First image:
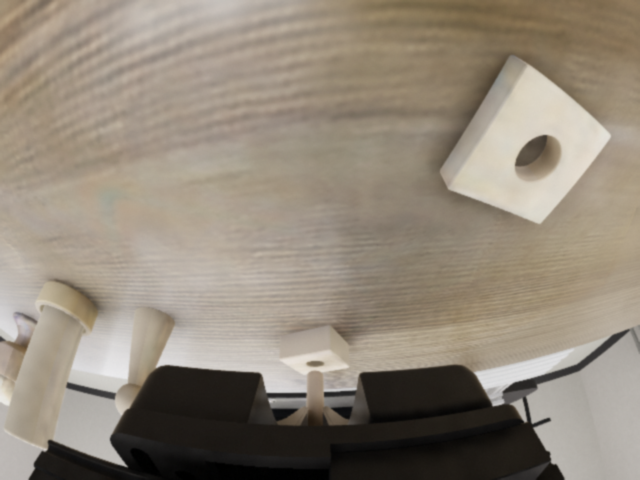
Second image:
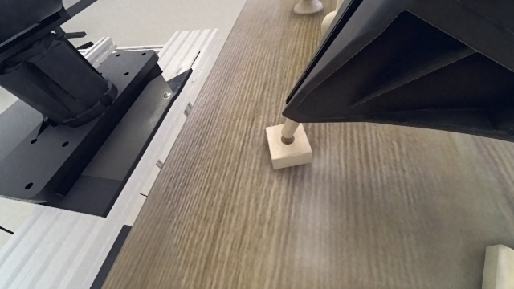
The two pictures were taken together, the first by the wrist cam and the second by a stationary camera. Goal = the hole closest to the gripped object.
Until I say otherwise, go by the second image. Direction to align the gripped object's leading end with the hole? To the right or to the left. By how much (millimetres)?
Right, 0.4 mm

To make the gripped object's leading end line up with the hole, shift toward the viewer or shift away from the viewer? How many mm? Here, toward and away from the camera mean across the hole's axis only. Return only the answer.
Toward, 0.2 mm

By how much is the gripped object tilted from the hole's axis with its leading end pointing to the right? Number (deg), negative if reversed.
-19

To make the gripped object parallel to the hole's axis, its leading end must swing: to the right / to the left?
Right

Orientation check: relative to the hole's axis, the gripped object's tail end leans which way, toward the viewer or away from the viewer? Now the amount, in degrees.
Toward, 5°

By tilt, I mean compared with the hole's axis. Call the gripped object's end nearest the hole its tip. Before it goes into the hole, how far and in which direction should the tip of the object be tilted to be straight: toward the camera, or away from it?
5° toward the camera
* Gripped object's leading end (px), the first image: (315, 374)
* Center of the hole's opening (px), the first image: (315, 364)
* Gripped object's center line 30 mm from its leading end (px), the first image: (314, 421)
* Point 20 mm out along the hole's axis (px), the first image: (315, 398)
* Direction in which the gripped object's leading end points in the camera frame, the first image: [0.00, -0.46, 0.89]
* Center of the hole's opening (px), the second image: (287, 138)
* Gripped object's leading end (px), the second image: (286, 133)
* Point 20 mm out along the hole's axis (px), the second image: (286, 120)
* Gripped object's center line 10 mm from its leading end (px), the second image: (291, 125)
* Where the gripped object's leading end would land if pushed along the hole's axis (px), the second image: (287, 138)
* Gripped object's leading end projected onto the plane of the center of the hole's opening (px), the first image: (315, 364)
